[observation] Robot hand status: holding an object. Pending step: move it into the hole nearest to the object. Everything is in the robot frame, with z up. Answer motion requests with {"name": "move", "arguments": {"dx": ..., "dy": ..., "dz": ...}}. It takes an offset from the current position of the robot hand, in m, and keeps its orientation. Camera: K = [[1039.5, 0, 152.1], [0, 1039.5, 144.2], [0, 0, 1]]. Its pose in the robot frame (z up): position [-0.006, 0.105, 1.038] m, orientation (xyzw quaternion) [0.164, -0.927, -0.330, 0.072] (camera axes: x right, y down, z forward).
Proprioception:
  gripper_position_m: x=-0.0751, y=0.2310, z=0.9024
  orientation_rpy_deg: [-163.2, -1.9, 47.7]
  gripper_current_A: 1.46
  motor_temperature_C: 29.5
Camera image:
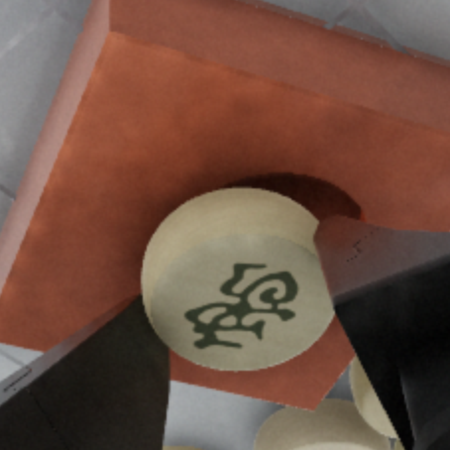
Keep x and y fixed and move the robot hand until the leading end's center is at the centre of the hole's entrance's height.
{"name": "move", "arguments": {"dx": 0.0000, "dy": 0.0000, "dz": -0.0020}}
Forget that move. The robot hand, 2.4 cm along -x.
{"name": "move", "arguments": {"dx": -0.0240, "dy": 0.0000, "dz": 0.0000}}
